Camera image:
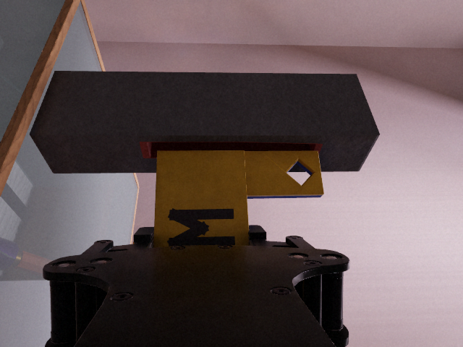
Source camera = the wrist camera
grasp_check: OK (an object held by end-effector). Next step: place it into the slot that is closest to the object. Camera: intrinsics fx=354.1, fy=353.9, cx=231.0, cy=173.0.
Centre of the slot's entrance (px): [232, 150]
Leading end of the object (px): [238, 153]
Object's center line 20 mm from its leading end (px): [240, 189]
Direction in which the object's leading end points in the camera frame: [-0.04, -0.93, 0.36]
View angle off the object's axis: 65°
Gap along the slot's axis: 2.8 mm
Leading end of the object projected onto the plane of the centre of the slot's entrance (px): [238, 149]
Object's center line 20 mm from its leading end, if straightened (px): [240, 184]
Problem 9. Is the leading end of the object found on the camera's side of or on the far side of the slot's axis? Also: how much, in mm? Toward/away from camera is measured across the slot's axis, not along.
Camera's side, 0.4 mm
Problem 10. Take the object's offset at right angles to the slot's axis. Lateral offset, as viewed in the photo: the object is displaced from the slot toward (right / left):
Right
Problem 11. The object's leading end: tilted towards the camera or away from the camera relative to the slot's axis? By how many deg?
Towards, 15°
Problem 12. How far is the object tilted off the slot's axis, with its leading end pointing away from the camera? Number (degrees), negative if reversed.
-15
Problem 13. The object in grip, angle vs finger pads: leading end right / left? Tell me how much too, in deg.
0°
